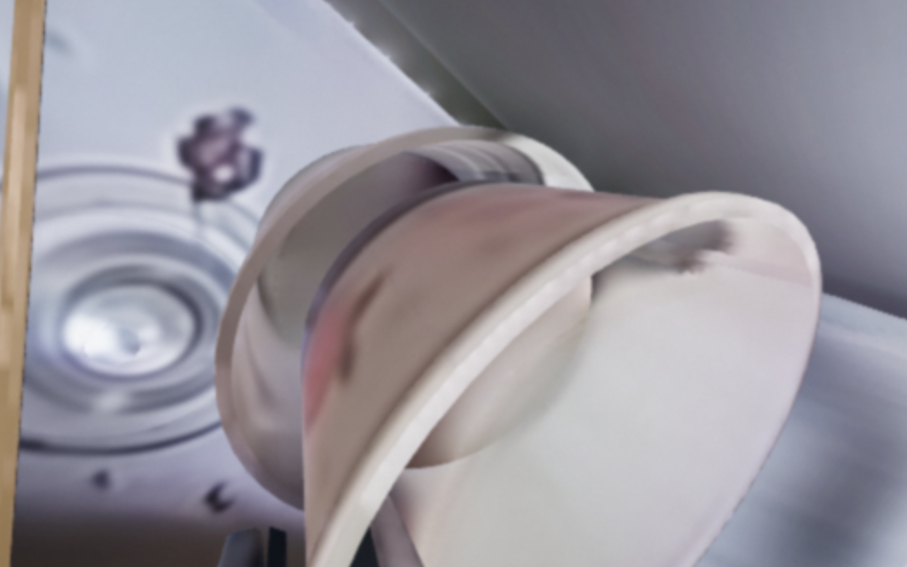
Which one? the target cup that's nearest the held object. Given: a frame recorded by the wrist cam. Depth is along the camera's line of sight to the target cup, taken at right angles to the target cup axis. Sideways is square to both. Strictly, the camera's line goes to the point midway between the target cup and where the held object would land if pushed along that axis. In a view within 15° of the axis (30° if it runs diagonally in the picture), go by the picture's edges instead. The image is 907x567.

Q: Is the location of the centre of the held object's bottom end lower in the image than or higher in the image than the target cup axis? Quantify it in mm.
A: higher, 3.4 mm
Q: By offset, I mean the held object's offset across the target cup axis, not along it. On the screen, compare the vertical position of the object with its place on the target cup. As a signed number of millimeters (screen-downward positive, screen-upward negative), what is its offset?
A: -3.4 mm
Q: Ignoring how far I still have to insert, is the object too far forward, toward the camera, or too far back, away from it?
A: It's too far forward.
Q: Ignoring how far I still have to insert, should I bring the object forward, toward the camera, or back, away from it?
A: I should bring it back.
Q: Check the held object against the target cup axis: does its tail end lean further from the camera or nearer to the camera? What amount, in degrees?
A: further, 1.6°
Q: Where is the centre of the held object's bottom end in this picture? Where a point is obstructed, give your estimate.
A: (466, 332)
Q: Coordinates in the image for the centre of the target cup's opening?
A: (464, 346)
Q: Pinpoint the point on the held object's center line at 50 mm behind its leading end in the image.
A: (578, 446)
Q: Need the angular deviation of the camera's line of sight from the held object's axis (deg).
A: 41.9°
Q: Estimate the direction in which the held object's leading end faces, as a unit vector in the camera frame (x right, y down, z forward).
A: [-0.53, -0.37, 0.76]
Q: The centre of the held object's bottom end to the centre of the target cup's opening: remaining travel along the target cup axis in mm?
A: 2.8 mm
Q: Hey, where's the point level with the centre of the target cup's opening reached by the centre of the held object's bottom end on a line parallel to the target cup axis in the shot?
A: (462, 328)
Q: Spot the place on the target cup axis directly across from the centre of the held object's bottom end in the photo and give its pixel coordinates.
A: (469, 351)
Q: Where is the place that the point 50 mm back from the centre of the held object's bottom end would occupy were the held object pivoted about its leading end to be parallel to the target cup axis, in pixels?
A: (578, 440)
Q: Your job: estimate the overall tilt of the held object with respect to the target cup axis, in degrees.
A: 1.9°
